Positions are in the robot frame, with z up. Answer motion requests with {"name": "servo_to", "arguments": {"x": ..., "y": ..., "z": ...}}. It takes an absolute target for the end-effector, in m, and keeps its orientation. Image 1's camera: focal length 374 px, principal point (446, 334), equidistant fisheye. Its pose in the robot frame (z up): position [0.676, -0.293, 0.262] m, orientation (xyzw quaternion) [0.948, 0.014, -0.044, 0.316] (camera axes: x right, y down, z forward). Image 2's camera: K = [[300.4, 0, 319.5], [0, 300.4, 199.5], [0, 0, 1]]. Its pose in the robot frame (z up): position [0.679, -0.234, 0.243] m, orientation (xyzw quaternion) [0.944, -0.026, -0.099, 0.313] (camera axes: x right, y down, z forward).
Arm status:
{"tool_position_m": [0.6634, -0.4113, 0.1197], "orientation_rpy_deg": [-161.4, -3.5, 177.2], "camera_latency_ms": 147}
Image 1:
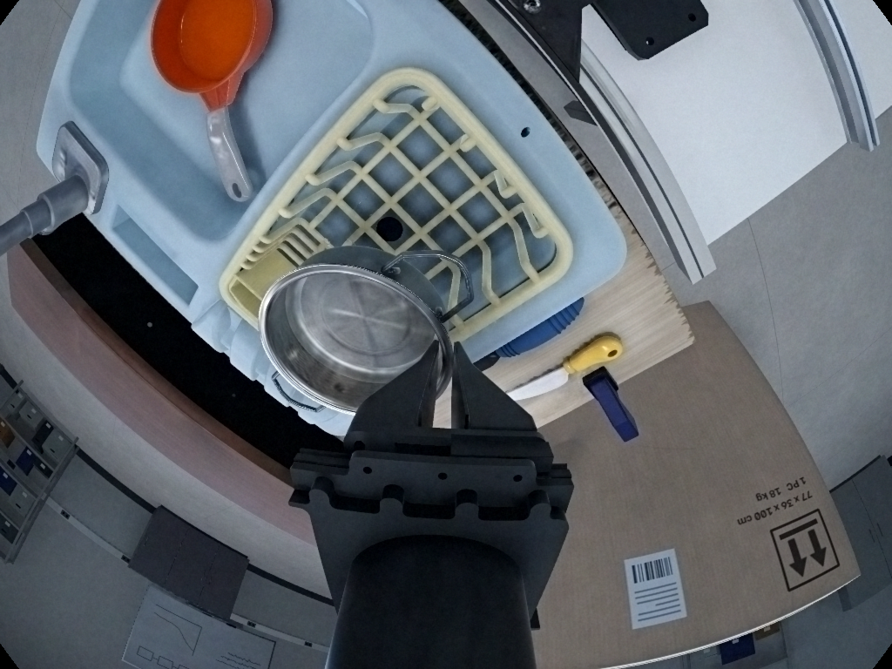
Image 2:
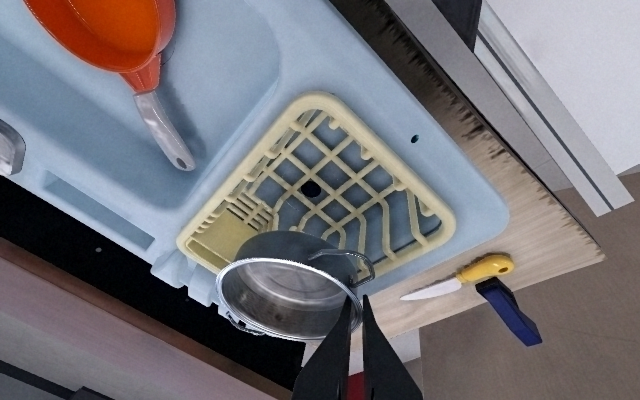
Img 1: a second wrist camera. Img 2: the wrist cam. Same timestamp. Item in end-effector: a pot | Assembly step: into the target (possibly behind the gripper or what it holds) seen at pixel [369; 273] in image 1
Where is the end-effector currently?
[0.6634, -0.4113, 0.1197]
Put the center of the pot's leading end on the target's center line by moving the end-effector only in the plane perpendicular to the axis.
{"name": "servo_to", "arguments": {"x": 0.6652, "y": -0.3898, "z": 0.1197}}
